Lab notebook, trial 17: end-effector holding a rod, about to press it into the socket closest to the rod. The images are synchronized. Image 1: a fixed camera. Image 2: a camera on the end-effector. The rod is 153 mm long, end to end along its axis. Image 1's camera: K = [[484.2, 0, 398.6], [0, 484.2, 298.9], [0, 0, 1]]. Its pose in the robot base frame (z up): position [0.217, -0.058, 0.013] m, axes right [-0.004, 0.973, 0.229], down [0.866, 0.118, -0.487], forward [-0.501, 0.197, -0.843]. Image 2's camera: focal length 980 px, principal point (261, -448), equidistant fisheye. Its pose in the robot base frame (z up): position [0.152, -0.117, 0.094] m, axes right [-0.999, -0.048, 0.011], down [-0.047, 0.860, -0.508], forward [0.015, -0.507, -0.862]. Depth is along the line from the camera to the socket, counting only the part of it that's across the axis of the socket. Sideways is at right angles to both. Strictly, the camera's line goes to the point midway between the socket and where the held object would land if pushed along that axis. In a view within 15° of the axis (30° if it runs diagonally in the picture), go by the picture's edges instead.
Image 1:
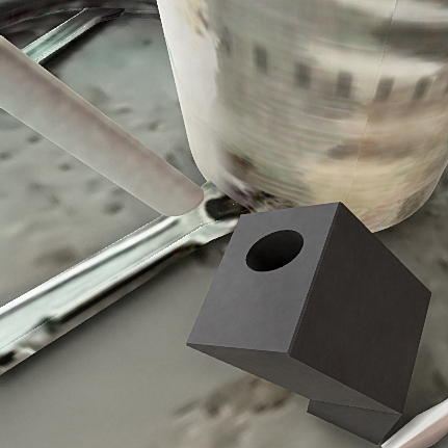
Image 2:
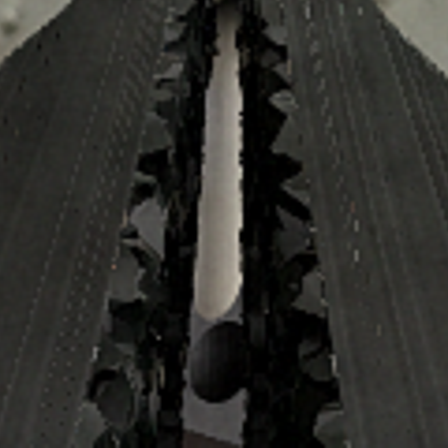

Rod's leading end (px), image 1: (185, 204)
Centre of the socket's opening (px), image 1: (273, 250)
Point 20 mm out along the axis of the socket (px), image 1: (202, 197)
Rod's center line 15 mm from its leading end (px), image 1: (111, 151)
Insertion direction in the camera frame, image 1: [0.49, 0.43, 0.76]
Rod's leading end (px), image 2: (218, 288)
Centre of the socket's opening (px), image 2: (222, 361)
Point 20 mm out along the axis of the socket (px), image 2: (222, 309)
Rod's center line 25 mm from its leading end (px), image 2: (221, 202)
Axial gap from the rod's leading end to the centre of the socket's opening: 21.0 mm
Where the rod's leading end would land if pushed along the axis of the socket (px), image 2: (217, 344)
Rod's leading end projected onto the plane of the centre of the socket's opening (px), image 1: (261, 258)

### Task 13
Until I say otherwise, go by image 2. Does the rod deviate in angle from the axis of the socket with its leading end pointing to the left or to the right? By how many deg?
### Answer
Left, 0.7°

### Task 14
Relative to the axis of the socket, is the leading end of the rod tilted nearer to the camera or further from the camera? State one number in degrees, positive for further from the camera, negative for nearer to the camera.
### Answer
-0.3

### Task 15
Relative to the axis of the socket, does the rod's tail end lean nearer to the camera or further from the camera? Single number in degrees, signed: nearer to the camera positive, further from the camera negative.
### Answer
-0.3

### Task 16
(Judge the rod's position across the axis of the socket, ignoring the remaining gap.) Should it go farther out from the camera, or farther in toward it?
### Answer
Farther in toward the camera, 3.4 mm.

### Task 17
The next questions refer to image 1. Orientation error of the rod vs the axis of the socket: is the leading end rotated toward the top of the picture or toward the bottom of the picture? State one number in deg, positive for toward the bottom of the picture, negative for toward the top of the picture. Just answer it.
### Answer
0.3
